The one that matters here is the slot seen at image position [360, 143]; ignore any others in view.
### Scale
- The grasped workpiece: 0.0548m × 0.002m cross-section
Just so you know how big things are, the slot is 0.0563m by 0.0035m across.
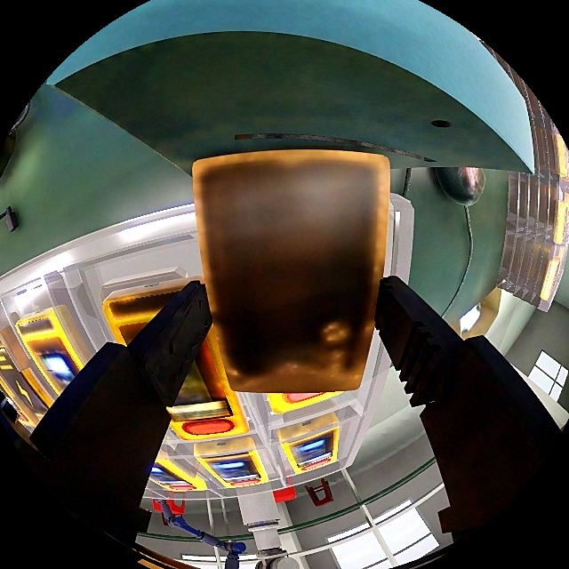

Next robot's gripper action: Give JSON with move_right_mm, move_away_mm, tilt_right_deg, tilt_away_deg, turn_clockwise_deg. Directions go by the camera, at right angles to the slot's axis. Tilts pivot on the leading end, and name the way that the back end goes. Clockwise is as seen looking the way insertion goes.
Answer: {"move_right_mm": 18.4, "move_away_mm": -0.3, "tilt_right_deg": 1, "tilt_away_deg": 1, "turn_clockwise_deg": 17}
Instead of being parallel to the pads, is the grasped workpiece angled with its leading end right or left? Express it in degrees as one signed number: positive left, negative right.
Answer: 0
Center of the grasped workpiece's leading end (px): (290, 150)
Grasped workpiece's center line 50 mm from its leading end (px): (294, 318)
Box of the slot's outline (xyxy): [248, 134, 432, 160]
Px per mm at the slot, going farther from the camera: 1.0
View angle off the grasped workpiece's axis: 77°
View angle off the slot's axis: 76°
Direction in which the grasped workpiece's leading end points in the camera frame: [-0.03, -0.92, -0.39]
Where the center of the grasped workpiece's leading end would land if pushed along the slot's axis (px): (290, 144)
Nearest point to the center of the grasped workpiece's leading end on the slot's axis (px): (360, 149)
